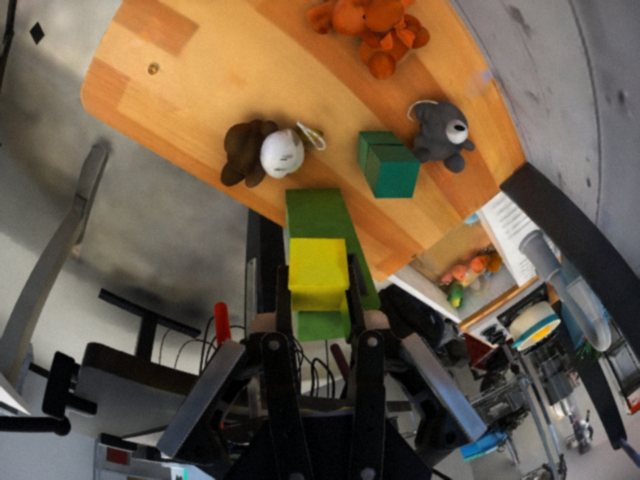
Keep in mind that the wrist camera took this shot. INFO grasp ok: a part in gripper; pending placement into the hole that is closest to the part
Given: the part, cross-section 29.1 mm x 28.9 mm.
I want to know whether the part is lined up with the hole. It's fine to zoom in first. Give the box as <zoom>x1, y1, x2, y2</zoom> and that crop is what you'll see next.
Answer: <zoom>240, 210, 410, 380</zoom>
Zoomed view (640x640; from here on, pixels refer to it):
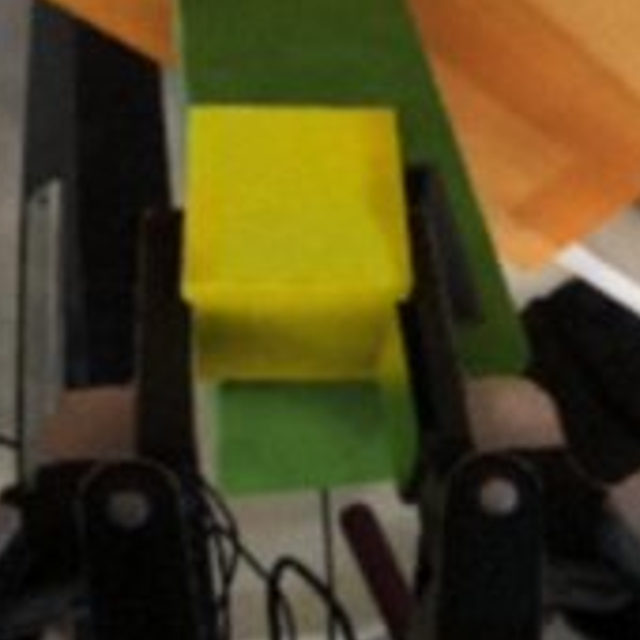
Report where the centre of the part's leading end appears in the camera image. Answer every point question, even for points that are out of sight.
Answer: (284, 295)
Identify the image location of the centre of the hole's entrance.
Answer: (354, 246)
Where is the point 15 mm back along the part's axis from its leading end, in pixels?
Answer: (289, 246)
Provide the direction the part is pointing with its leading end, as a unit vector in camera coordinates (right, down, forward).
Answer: [-0.06, 0.62, 0.78]
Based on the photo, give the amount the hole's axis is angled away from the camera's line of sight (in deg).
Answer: 40
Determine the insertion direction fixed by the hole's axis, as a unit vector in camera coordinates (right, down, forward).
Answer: [-0.06, 0.73, 0.68]
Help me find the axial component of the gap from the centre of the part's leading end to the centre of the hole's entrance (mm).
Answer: 5
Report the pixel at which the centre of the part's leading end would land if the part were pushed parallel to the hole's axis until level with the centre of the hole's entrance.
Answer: (283, 312)
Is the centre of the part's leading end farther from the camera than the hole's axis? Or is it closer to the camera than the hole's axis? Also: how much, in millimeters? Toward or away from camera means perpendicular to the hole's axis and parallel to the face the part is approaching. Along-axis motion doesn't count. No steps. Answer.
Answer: 16 mm closer
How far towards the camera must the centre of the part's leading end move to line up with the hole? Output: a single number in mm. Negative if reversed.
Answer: -16
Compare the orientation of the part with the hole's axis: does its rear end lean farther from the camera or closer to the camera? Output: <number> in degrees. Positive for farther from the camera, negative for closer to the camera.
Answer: -9
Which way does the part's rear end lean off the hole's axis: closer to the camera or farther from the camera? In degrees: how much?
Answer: 9 degrees closer
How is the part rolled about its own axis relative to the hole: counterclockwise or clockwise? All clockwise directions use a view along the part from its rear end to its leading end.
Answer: Clockwise
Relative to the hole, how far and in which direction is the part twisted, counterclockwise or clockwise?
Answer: It's twisted 6° clockwise.
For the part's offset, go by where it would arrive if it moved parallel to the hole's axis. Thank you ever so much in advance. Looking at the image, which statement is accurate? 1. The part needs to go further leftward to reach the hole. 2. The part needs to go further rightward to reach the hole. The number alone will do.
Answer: 2
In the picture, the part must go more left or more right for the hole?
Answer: More right
